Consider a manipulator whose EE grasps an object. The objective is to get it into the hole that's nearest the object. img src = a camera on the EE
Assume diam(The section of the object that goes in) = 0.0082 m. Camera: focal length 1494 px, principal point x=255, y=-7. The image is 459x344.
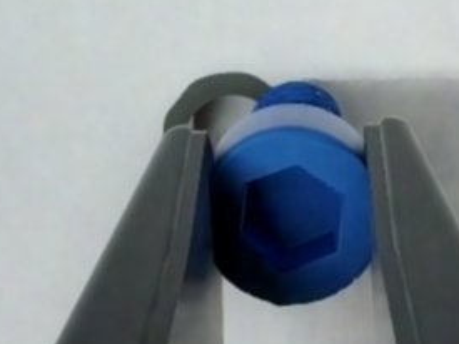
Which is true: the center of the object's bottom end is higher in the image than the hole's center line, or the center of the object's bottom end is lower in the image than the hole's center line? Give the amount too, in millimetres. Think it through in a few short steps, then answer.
Leading end at x=296, y=125, hole at x=233, y=144
Gap along the axis ≈ 1.2 mm
Pushed straight in, it lands at x=296, y=123
Its miss has a component of 21.5 px toward the top of the picture
Scale that way ≈ 11.12 px/mm
Offset = 21.5 / 11.12 = 1.9 mm
So: 1.9 mm higher
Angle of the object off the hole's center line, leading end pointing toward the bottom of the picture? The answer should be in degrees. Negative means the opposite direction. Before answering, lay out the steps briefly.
Leading end at x=296, y=125
20 mm back along its center line: x=292, y=186
If it were straight, that would be at x=292, y=176
The difference has a component of 9.8 px toward the bottom of the picture
At about 13.21 px/mm, that's 9.8 / 13.21 = 0.7 mm
Its rear end leans asin(0.7 / 20) = 2° that way, so its leading end points toward the top of the picture
So: -2
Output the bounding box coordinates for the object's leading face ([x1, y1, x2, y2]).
[248, 79, 343, 171]
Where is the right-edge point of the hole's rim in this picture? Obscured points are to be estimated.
x=283, y=144
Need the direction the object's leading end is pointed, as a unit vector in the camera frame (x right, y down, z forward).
[0.04, -0.14, 0.99]
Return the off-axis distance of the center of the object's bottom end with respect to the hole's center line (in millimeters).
5.9
